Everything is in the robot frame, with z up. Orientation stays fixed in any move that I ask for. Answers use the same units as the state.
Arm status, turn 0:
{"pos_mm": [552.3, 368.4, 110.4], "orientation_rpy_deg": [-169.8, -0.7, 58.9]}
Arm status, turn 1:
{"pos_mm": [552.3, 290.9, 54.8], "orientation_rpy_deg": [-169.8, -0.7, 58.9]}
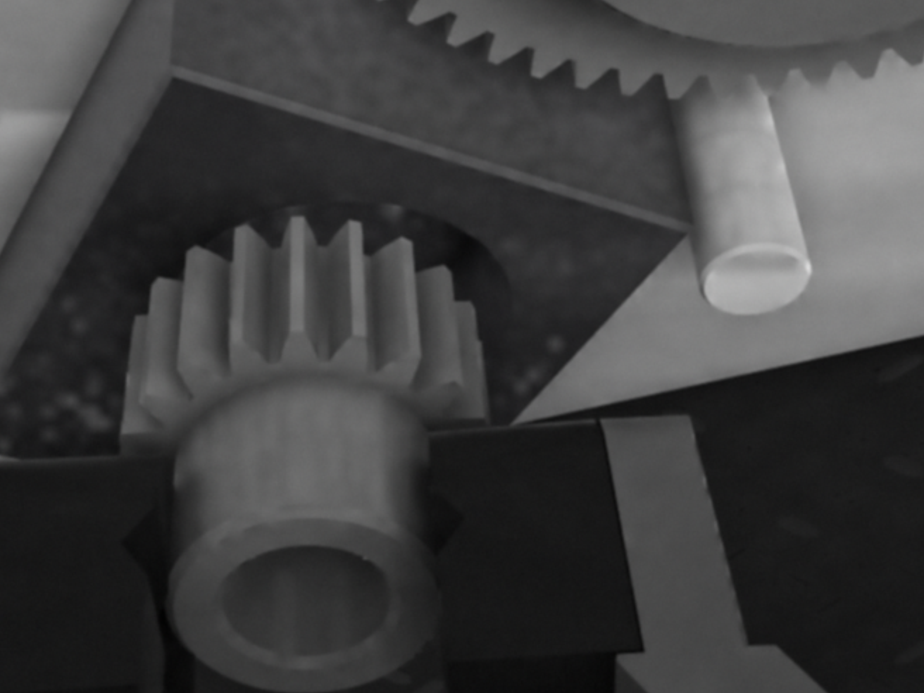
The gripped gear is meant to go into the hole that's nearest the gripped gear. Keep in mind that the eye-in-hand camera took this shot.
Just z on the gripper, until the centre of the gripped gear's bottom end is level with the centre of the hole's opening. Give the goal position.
[552.3, 290.9, 46.2]

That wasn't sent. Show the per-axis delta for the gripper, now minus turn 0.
[0.0, -77.5, -55.6]

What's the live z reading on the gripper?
54.8 mm

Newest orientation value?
[-169.8, -0.7, 58.9]
